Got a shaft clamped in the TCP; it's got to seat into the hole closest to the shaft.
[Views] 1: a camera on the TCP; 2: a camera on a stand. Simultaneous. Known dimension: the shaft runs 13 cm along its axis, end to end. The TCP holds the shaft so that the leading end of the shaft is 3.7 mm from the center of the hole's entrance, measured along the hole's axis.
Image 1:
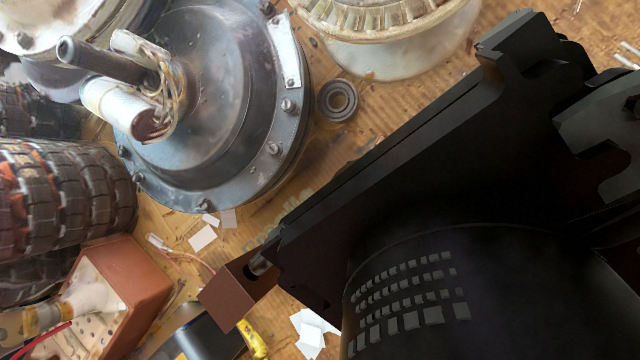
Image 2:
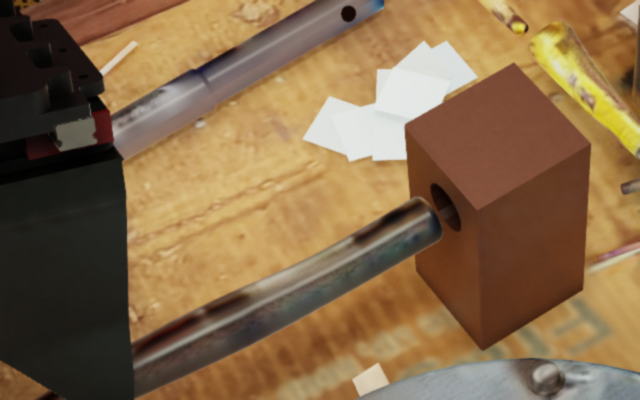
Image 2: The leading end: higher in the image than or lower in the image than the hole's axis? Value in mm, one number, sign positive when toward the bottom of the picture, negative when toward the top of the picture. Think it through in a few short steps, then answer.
Leading end at x=435, y=215, hole at x=445, y=207
Gap along the axis ≈ 3.7 mm
Pushed straight in, it lands at x=445, y=208
Its miss has a component of 1.0 px toward the bottom of the picture
Scale that way ≈ 3.61 px/mm
Offset = 1.0 / 3.61 = 0.3 mm
Answer: 0.3
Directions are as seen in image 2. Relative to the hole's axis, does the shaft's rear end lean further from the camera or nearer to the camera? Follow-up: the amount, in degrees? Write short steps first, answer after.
If it were straight, the shaft would be seen about 73° from end-on
It's seen about 75° from end-on
Its rear end leans 75 - 73 = 2° further from the camera, so its leading end points nearer to the camera
Answer: 2° further
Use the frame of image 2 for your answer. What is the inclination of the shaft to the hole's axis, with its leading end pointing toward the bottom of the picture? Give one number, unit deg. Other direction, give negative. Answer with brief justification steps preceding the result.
Leading end at x=435, y=215
50 mm back along its center line: x=276, y=297
If it were straight, that would be at x=282, y=304
The difference has a component of 9.0 px toward the top of the picture
At about 3.7 px/mm, that's 9.0 / 3.7 = 2.4 mm
Its rear end leans asin(2.4 / 50) = 3° that way, so its leading end points toward the bottom of the picture
Answer: 3
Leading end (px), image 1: x=254, y=269
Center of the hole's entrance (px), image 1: x=251, y=272
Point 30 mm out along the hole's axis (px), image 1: x=274, y=246
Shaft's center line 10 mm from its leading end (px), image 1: x=262, y=261
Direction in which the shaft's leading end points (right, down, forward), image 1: [-0.69, 0.67, 0.26]
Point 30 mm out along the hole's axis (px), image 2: x=355, y=260
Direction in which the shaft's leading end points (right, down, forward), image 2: [0.87, -0.44, 0.20]
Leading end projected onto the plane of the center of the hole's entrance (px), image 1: x=251, y=272
